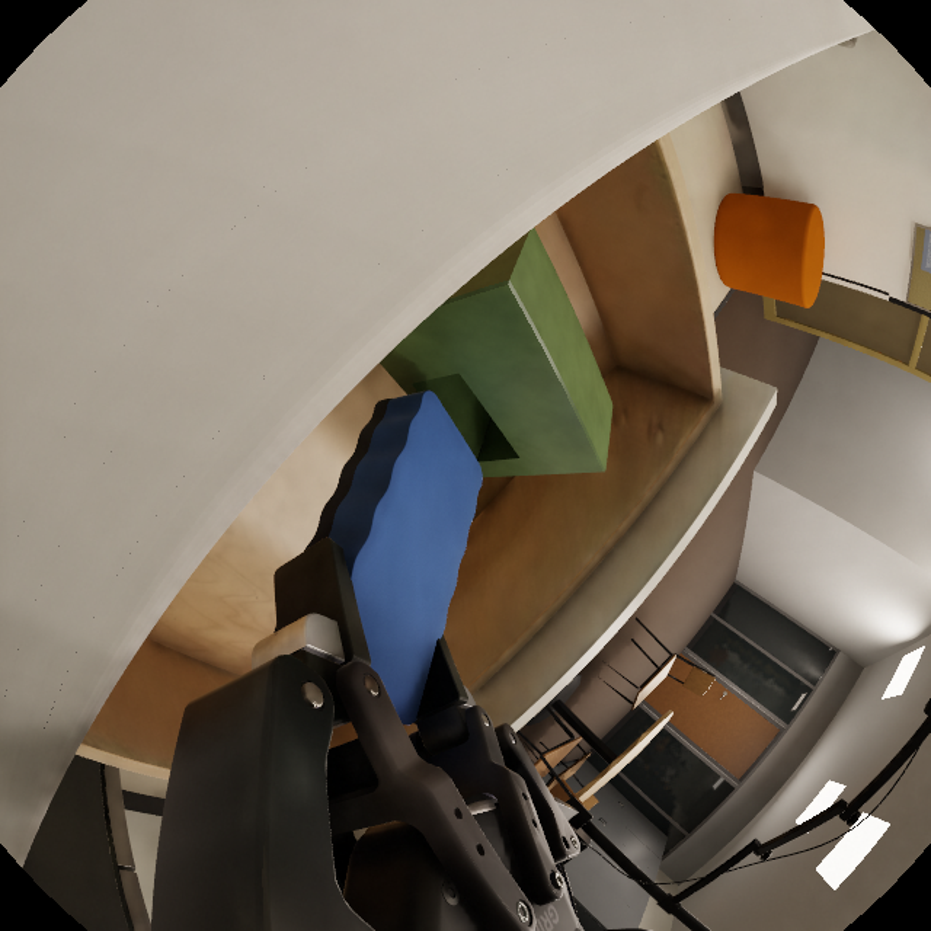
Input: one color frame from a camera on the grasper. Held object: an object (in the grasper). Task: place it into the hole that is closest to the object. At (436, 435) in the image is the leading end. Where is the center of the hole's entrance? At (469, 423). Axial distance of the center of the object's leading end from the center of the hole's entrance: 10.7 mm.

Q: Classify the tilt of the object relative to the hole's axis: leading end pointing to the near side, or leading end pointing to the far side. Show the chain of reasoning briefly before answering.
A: Leading end at (436, 435)
50 mm back along its center line: (396, 544)
If it were straight, that would be at (391, 549)
The difference has a component of 5.0 px to the near side
At about 0.76 px/mm, that's 5.0 / 0.76 = 6.6 mm
Its rear end leans asin(6.6 / 50) = 8° that way, so its leading end points to the far side
Final answer: Far side
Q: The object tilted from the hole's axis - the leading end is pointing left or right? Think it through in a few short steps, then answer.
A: Leading end at (436, 435)
50 mm back along its center line: (396, 544)
If it were straight, that would be at (391, 549)
The difference has a component of 3.9 px right
At about 2.92 px/mm, that's 3.9 / 2.92 = 1.3 mm
Its rear end leans asin(1.3 / 50) = 1° that way, so its leading end points left
Final answer: Left
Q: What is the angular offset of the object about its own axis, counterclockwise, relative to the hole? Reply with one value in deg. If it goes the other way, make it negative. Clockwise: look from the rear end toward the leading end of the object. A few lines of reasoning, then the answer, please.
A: Across its leading end, its midline runs from (413, 438) to (460, 431)
Matched to the hole, that would run from (414, 440) to (459, 430)
So it's rolled about 4° clockwise
Final answer: -4
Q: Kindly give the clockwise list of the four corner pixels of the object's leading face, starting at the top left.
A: (384, 398), (432, 386), (483, 469), (439, 473)
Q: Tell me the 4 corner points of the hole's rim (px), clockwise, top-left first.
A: (410, 384), (458, 373), (520, 459), (476, 462)
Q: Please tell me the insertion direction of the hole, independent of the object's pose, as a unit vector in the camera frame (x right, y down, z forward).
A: [0.28, -0.83, 0.49]
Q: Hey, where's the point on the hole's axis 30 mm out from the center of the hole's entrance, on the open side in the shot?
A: (447, 485)
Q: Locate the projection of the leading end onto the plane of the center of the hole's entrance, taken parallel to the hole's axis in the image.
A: (444, 414)
